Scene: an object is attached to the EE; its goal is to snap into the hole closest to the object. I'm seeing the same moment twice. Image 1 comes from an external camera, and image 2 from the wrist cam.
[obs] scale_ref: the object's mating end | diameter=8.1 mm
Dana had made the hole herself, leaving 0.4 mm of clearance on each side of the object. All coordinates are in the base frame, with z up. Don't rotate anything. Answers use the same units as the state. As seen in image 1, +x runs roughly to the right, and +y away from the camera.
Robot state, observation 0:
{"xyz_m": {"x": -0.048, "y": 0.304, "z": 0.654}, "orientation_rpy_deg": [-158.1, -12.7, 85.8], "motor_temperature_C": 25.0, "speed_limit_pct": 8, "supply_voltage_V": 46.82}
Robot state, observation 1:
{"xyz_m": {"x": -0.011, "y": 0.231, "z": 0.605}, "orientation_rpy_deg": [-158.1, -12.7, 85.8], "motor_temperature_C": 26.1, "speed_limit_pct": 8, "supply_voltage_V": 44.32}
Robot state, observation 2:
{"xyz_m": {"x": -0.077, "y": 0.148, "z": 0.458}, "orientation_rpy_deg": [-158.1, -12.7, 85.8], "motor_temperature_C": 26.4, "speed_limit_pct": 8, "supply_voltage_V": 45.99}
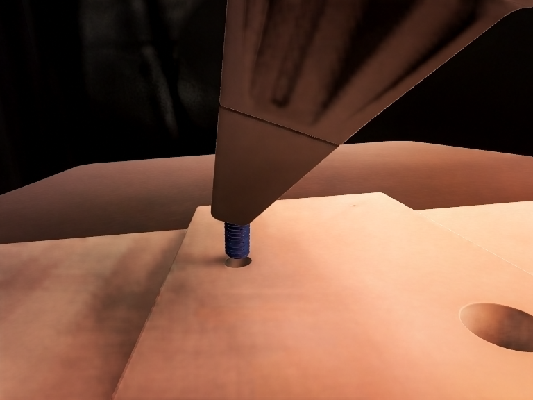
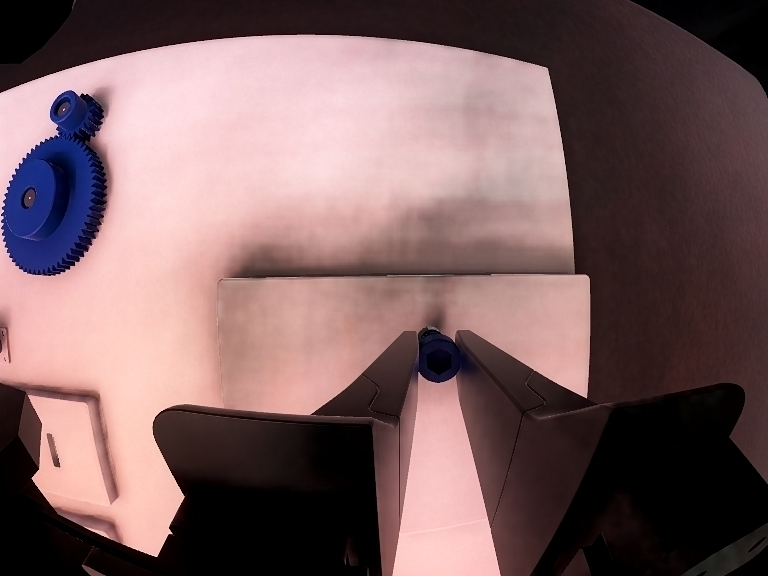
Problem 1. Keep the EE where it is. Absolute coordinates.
{"x": -0.077, "y": 0.148, "z": 0.458}
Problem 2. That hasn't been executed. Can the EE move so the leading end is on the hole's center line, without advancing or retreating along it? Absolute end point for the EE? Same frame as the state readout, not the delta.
{"x": -0.077, "y": 0.148, "z": 0.458}
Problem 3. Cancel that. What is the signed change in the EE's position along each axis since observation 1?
{"x": -0.066, "y": -0.083, "z": -0.147}
